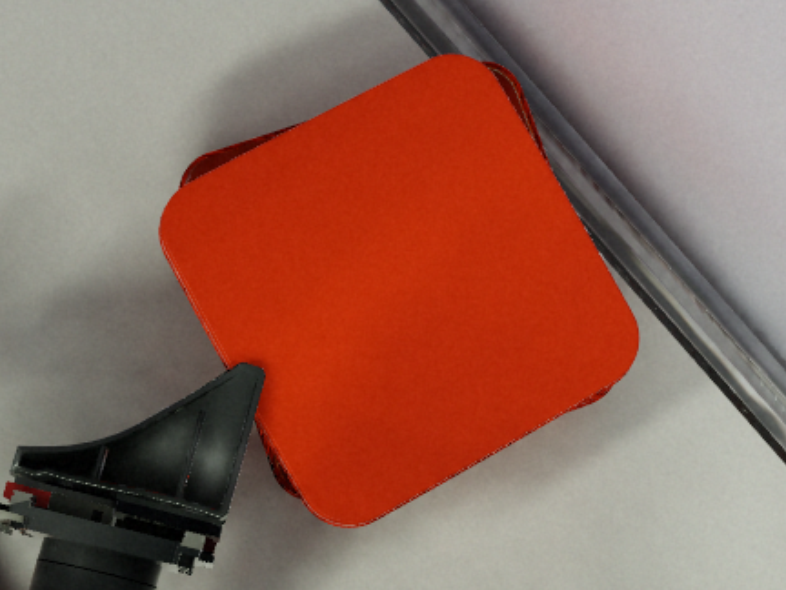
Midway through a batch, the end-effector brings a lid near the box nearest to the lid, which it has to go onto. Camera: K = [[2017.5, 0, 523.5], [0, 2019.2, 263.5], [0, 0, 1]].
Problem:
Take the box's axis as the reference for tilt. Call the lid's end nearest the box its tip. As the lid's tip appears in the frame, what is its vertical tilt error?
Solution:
Tip tilted down

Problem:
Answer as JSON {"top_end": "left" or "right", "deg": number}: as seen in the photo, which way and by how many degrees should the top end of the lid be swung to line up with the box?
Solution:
{"top_end": "left", "deg": 6}

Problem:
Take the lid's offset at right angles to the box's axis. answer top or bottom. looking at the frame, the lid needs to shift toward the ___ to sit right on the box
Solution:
top

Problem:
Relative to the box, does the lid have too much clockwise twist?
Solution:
No.
